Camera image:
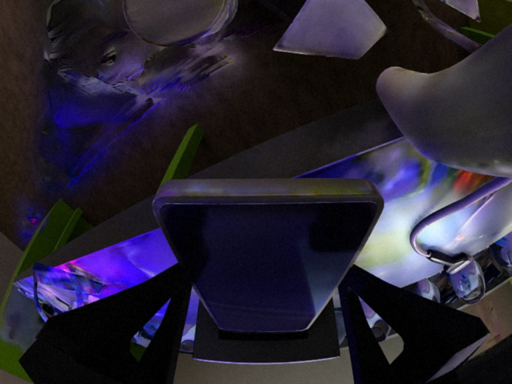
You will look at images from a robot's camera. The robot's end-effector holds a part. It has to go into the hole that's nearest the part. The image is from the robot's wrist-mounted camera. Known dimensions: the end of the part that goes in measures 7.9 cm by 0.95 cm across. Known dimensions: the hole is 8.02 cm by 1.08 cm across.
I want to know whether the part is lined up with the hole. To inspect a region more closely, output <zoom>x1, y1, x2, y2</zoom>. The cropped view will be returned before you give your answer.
<zoom>160, 144, 400, 384</zoom>
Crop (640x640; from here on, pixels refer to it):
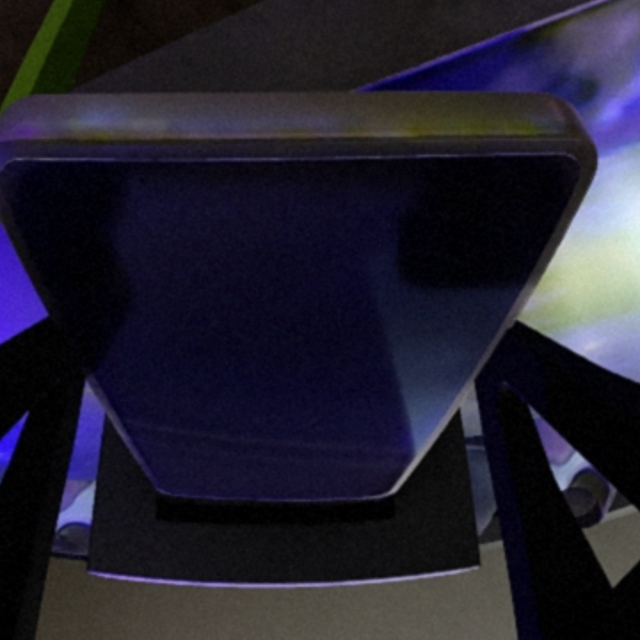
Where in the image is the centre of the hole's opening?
[275, 509]
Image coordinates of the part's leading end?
[275, 488]
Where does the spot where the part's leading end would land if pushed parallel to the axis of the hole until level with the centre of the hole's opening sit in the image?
[275, 489]
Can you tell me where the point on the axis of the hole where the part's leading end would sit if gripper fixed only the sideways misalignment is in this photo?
[275, 508]
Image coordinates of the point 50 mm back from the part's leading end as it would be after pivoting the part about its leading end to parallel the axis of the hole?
[279, 451]
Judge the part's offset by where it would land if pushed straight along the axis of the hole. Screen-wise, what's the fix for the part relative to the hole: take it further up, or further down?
Take it further down on the screen.
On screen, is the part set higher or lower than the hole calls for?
higher
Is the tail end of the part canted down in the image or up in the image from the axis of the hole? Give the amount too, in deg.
Up, 3 degrees
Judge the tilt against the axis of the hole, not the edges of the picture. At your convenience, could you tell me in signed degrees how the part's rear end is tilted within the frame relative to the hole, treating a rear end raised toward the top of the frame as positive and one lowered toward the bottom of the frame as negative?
+3°
